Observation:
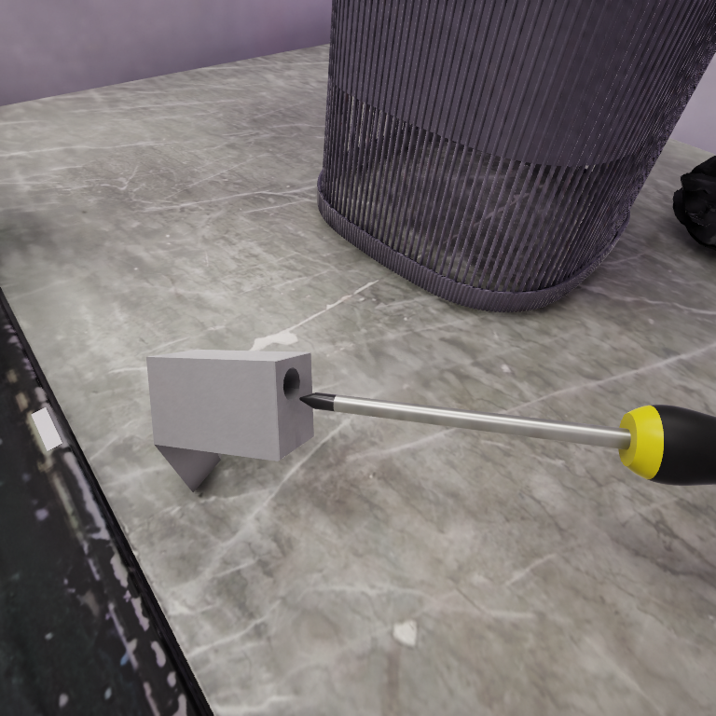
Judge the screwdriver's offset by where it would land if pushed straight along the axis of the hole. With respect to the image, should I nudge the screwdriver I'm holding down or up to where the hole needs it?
up
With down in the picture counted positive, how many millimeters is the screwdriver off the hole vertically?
5.0 mm
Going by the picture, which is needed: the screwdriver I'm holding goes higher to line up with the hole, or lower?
higher
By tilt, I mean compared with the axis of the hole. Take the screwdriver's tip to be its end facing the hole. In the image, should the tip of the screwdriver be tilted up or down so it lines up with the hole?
down
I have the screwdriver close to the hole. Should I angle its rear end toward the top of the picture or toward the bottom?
Top
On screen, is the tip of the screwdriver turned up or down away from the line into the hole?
up
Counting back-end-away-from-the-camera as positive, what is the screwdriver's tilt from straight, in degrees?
3 degrees
